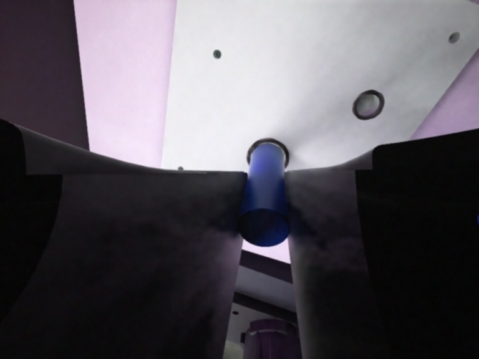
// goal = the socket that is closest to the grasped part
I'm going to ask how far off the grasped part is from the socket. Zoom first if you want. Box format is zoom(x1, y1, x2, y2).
zoom(180, 100, 350, 270)
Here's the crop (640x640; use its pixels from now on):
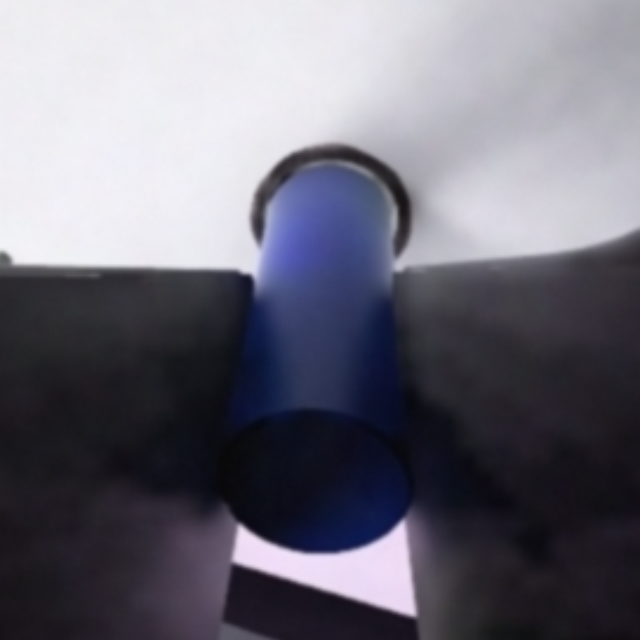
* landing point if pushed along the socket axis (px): (329, 207)
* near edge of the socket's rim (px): (333, 159)
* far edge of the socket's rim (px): (327, 279)

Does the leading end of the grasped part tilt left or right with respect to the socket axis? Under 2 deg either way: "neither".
neither
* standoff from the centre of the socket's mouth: 3.7 mm
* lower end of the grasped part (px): (328, 219)
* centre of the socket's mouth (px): (330, 222)

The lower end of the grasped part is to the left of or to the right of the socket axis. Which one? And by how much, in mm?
0.2 mm left

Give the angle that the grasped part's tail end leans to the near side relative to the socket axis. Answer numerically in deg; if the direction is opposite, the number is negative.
-0.2
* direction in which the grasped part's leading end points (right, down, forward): [0.13, -0.52, 0.84]
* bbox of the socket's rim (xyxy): [264, 159, 397, 278]
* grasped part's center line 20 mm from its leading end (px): (324, 298)

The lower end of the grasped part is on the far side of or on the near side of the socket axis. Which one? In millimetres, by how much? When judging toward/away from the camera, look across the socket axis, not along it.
2.1 mm to the near side

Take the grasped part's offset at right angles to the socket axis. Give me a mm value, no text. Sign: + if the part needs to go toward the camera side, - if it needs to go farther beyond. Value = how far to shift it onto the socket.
-2.1
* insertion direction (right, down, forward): [0.13, -0.52, 0.85]
